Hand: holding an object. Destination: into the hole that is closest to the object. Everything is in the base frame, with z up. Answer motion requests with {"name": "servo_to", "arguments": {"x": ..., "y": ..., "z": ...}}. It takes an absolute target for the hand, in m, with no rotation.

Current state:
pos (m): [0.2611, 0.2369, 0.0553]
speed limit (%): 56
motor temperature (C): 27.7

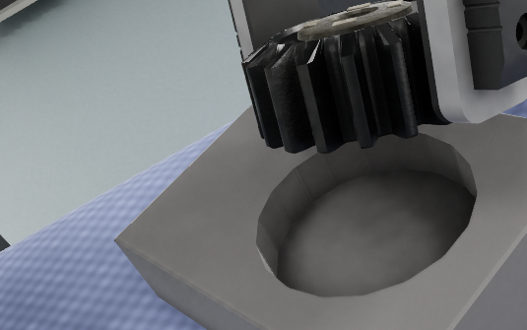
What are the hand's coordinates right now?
[0.2611, 0.2369, 0.0553]
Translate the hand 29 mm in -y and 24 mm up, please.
{"name": "servo_to", "arguments": {"x": 0.2611, "y": 0.2079, "z": 0.0793}}
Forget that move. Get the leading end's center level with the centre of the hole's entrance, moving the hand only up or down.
{"name": "servo_to", "arguments": {"x": 0.2611, "y": 0.2369, "z": 0.0376}}
